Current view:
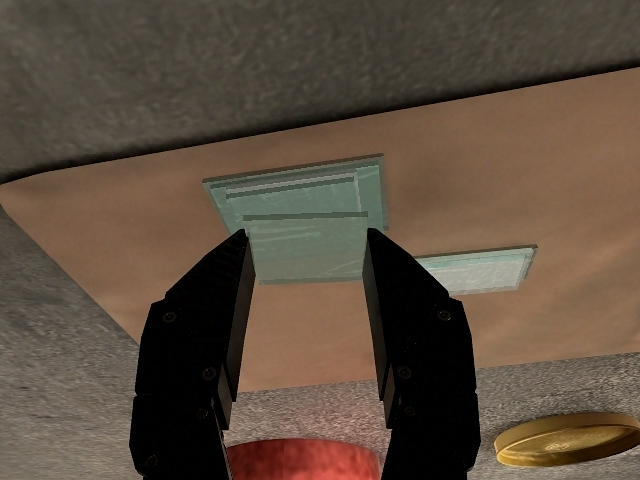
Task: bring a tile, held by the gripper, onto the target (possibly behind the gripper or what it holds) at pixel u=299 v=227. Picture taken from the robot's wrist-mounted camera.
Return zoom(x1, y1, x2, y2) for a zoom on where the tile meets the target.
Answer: zoom(180, 170, 420, 410)
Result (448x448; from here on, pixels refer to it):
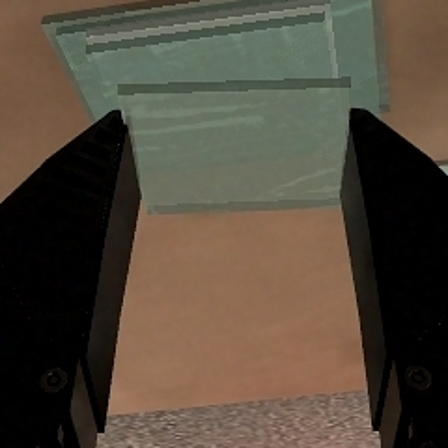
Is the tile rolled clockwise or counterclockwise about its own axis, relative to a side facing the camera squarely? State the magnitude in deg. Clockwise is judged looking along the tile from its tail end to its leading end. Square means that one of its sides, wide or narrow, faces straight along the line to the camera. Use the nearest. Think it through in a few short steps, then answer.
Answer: Across its leading end, its midline runs from (134, 149) to (345, 143)
Square to the camera, that would run from (133, 146) to (345, 147)
So it's rolled about 3° counterclockwise
Final answer: 3° counterclockwise
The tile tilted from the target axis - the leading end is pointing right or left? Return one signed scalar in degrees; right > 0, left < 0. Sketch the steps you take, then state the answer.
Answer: Leading end at (239, 146)
10 mm back along its center line: (239, 180)
If it were straight, that would be at (239, 180)
The difference has a component of 0.1 px left
At about 4.39 px/mm, that's 0.1 / 4.39 = 0.0 mm
Its tail end leans asin(0.0 / 10) = 0° that way
Final answer: 0
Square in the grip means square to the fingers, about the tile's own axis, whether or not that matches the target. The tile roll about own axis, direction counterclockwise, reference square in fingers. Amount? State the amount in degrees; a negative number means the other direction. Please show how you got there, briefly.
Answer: Across its leading end, its midline runs from (134, 149) to (345, 143)
Square in the fingers, that would run from (133, 147) to (345, 146)
So it's rolled about 2° counterclockwise
Final answer: 2
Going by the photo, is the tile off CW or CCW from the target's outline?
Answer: It's off 7° CW.
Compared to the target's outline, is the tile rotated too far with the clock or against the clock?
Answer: with
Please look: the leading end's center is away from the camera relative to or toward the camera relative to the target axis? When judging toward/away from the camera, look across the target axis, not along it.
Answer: away
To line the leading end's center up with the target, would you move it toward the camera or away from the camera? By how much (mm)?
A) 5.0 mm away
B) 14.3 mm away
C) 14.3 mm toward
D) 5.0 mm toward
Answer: D
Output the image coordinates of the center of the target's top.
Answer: (223, 106)
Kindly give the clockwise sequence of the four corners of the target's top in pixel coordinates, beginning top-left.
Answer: (83, 53), (326, 21), (344, 152), (139, 176)
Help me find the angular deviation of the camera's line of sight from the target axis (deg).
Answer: 47
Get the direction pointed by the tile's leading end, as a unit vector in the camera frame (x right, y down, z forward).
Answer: [-0.01, -0.75, 0.66]
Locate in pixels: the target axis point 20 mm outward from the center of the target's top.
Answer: (221, 172)
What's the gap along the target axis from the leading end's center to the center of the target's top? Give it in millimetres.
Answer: 8.2 mm
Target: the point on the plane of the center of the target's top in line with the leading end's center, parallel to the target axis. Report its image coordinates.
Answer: (239, 121)
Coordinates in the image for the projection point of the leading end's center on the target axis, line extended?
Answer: (222, 132)
